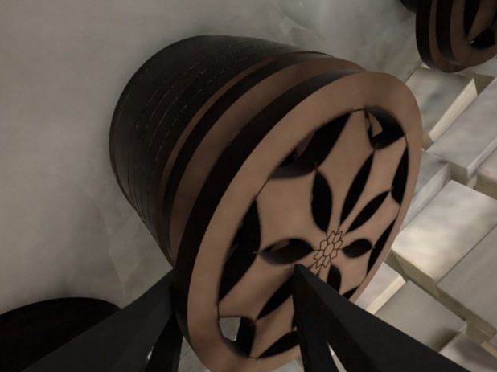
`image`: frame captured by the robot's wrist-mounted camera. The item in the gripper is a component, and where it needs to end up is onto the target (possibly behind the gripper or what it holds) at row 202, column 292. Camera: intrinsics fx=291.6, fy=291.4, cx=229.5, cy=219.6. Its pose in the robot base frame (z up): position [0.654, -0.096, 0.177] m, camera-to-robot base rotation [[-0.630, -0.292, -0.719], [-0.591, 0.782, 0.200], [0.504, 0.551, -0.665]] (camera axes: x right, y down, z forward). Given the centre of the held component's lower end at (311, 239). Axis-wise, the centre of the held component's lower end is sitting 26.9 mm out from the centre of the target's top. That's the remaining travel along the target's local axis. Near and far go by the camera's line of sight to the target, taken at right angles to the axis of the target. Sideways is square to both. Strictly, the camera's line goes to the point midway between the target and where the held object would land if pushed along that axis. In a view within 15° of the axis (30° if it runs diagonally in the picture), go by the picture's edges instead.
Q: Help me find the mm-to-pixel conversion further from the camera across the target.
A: 1.1

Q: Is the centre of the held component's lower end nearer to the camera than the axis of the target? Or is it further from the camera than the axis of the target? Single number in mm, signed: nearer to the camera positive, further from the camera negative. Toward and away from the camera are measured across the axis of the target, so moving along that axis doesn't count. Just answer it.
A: 8.6

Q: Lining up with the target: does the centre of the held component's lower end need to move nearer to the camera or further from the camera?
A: Further

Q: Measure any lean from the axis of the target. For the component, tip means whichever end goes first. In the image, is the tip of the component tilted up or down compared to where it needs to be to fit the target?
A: down

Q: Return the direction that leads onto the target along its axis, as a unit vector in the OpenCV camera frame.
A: [-0.50, -0.55, 0.67]

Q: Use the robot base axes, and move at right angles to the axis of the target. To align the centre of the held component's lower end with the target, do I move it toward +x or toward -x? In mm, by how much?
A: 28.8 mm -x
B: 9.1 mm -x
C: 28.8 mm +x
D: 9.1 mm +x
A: B

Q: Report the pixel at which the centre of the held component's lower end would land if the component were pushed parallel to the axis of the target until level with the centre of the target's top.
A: (275, 207)

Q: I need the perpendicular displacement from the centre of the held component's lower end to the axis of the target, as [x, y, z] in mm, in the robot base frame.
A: [-9.1, -7.0, 0.0]

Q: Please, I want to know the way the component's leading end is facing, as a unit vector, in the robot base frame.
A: [-0.01, 0.16, -0.99]

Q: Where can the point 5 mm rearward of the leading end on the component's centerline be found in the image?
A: (320, 244)

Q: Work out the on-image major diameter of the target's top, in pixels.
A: 277 px

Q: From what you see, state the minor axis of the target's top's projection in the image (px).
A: 166 px

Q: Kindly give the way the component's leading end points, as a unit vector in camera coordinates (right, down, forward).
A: [-0.58, -0.42, 0.70]

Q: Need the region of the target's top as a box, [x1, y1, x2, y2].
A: [169, 58, 386, 296]
